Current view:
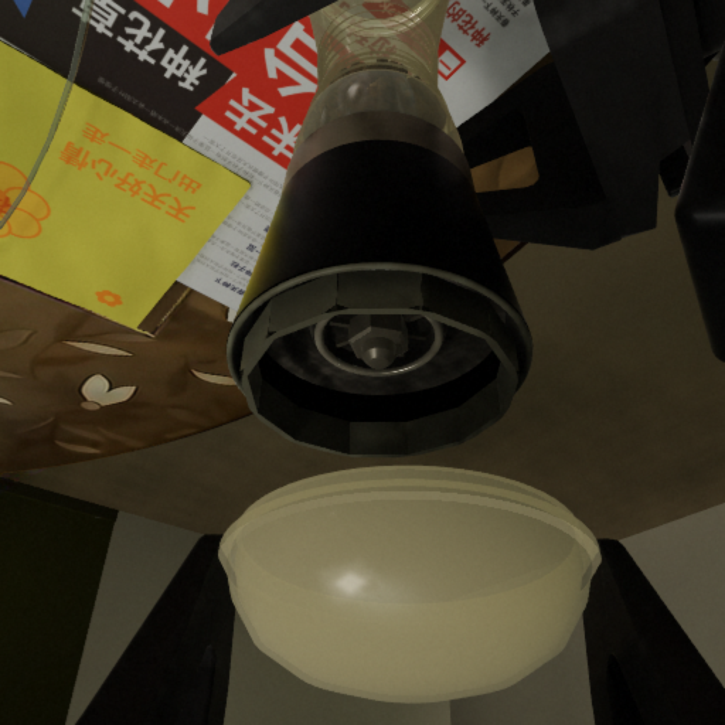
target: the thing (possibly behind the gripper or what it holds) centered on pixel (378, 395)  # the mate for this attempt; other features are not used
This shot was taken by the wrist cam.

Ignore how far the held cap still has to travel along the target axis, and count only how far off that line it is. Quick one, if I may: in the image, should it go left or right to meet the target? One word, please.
left
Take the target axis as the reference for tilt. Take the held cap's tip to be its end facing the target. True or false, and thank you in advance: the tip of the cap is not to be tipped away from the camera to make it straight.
True
